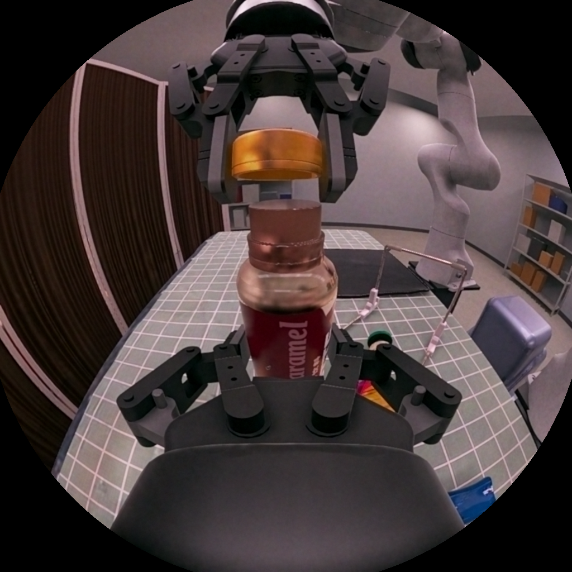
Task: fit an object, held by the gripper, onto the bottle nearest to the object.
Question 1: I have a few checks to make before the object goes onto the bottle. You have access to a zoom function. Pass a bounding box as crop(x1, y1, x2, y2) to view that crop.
crop(170, 50, 350, 230)
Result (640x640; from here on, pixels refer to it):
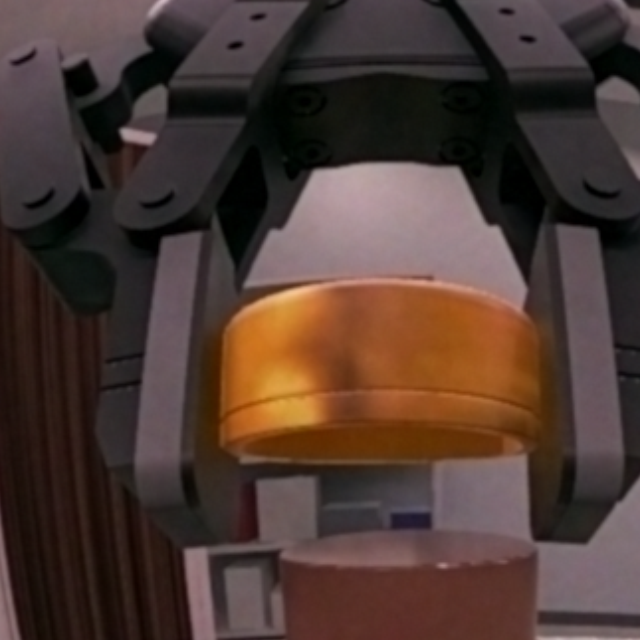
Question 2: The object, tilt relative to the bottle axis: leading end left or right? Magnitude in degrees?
left, 1°
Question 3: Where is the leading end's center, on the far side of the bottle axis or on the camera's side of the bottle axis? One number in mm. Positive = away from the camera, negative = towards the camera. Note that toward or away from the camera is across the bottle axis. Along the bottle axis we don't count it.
-2.7
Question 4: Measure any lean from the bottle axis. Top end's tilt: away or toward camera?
away
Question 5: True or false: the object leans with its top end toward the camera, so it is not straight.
False
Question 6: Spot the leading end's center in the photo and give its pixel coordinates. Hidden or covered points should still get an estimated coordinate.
[380, 446]
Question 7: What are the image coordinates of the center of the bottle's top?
[408, 543]
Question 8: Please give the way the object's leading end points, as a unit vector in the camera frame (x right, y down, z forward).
[0.00, 0.92, 0.39]
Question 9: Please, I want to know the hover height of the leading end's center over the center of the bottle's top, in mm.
13.2 mm
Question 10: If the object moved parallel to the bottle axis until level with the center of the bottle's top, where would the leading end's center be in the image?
[383, 546]
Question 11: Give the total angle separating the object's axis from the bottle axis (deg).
8°
